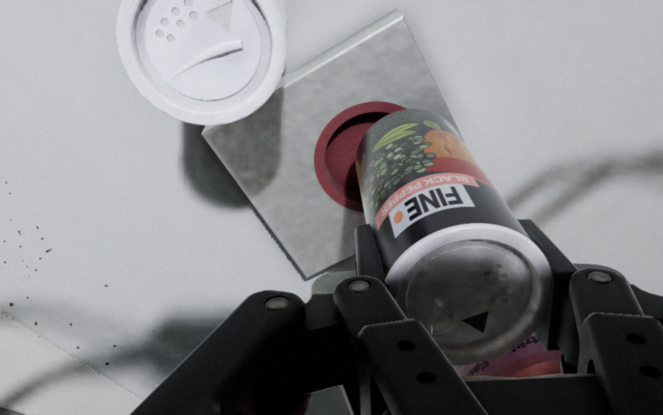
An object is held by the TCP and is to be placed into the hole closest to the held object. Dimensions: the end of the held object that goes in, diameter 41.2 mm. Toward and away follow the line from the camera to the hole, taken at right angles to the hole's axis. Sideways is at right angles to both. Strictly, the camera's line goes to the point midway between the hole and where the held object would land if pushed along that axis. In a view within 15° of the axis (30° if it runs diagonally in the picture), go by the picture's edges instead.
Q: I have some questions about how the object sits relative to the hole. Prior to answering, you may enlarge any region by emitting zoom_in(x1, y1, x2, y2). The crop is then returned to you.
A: zoom_in(250, 0, 620, 370)
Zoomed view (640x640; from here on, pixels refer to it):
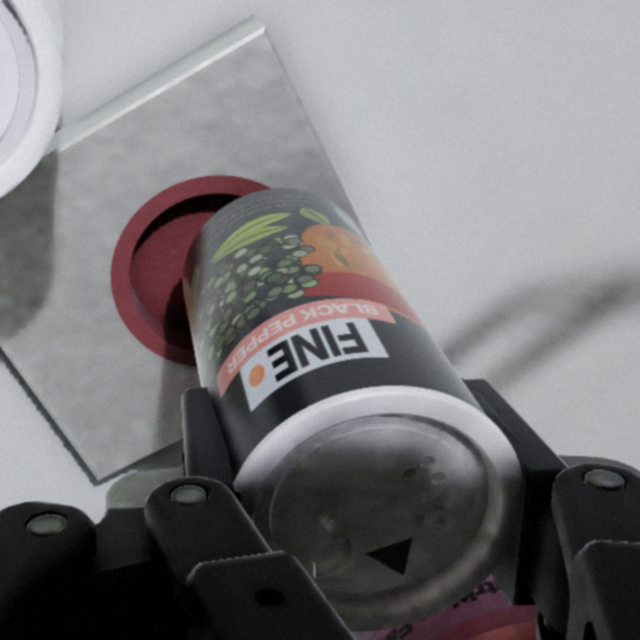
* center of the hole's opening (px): (214, 276)
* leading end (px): (275, 277)
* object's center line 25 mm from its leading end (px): (295, 327)
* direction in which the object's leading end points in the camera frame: [-0.04, -0.47, 0.88]
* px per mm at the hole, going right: 4.1
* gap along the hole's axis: 20.4 mm
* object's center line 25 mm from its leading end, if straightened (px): (296, 327)
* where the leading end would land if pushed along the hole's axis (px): (261, 244)
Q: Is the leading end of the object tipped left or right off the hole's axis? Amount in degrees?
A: 0 degrees
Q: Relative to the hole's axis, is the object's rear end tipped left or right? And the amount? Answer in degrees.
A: 0 degrees
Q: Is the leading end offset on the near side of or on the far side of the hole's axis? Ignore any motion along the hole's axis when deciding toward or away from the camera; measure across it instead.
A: near side
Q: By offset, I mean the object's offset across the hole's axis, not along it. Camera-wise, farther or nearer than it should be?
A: Nearer
